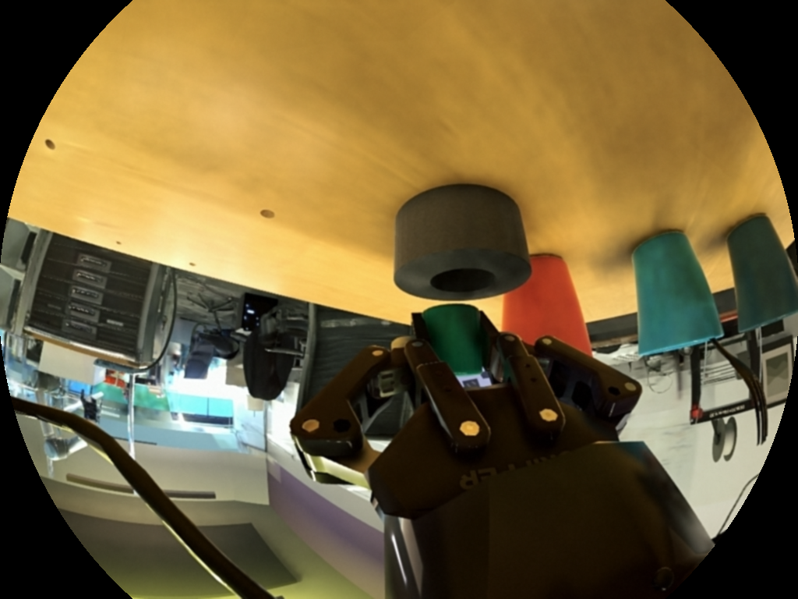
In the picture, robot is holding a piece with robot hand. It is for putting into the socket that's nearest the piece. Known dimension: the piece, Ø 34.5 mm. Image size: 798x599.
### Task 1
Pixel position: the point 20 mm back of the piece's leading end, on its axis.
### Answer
(452, 344)
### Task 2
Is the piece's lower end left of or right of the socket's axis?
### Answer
left
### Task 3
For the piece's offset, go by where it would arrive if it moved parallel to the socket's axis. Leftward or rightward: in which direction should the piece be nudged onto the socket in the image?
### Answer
Rightward
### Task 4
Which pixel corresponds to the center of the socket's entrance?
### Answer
(463, 281)
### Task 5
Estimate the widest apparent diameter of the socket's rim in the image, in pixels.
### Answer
66
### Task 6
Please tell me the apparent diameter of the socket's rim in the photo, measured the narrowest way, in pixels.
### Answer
24
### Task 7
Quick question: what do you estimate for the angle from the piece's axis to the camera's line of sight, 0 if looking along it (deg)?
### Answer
74
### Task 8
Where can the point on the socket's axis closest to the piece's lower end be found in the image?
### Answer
(464, 304)
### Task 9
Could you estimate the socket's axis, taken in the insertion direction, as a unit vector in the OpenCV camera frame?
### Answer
[0.01, -0.96, 0.29]
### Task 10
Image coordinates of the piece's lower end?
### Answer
(450, 311)
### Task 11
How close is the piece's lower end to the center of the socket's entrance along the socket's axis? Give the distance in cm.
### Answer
1.30 cm
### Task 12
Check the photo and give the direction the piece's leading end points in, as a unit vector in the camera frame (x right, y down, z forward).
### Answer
[-0.01, -0.95, 0.31]
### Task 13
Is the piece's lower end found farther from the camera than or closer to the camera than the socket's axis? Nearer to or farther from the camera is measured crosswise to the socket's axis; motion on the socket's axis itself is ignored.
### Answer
farther
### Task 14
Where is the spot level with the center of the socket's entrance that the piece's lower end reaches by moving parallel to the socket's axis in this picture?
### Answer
(449, 290)
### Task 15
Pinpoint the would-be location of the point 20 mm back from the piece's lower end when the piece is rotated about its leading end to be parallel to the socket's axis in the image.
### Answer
(451, 344)
